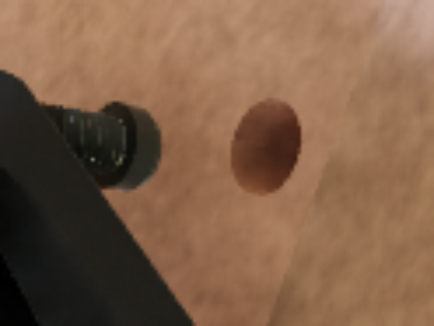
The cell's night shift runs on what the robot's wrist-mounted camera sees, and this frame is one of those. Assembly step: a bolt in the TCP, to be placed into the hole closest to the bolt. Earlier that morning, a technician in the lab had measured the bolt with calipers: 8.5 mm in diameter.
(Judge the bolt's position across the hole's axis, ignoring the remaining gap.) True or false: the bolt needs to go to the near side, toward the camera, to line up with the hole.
False
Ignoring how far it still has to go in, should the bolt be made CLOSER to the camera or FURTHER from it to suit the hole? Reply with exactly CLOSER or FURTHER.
FURTHER
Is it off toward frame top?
No
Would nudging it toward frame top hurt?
No
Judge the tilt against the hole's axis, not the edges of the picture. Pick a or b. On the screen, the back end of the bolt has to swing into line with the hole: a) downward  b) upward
b
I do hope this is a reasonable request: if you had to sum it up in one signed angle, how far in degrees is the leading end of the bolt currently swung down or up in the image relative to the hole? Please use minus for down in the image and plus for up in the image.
+4°
